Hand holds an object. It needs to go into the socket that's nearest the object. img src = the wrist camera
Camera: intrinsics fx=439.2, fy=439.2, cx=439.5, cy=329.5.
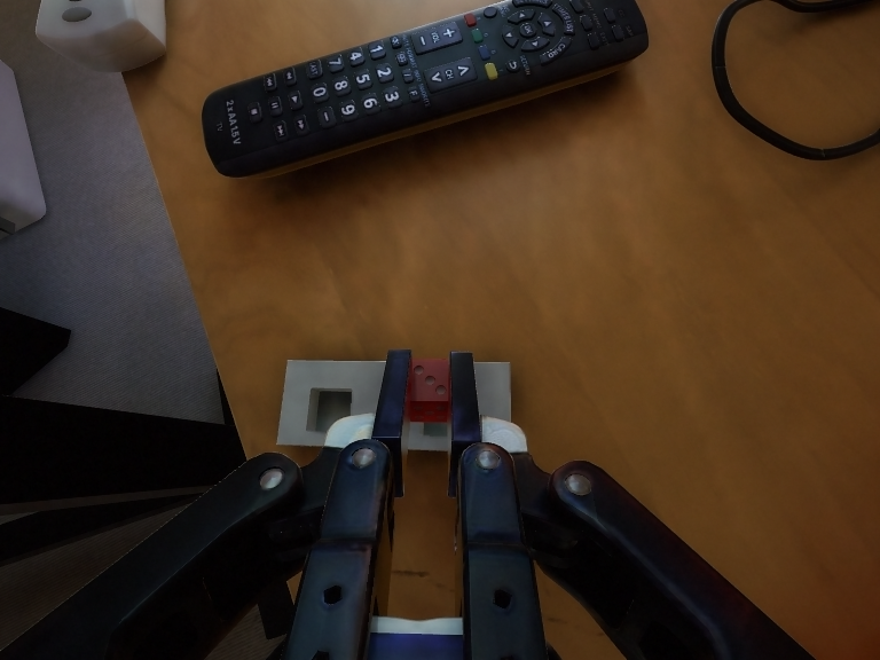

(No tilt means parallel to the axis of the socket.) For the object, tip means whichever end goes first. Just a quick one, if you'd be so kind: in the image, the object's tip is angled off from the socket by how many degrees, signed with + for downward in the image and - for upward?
+19°

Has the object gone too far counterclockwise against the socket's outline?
Yes

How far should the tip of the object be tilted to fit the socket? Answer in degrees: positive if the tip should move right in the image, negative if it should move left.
+7°

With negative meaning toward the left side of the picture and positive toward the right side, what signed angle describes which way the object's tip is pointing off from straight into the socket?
-7°

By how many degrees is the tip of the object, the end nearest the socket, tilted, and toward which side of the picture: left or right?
7° to the left

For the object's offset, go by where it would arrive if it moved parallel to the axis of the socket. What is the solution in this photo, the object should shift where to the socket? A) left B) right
B

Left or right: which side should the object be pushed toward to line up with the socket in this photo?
right

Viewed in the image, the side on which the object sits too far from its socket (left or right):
Left

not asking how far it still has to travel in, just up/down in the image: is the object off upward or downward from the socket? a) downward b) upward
b

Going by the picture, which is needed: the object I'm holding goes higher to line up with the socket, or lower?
lower

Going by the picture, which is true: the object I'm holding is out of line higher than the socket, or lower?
higher
